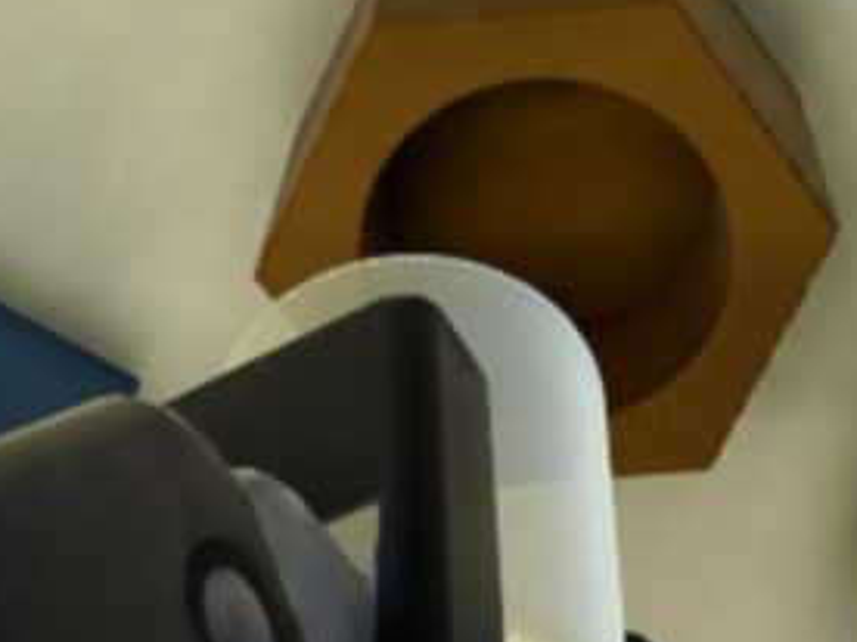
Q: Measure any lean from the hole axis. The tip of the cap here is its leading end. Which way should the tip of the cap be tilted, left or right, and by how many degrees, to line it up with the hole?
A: Right, 5 degrees
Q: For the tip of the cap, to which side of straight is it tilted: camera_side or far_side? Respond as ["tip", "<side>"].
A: ["tip", "camera_side"]
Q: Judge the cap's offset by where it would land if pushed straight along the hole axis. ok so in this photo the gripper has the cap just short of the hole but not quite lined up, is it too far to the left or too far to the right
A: too far to the left
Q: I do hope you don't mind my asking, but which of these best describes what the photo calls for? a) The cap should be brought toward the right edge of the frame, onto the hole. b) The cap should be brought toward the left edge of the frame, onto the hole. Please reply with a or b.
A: a
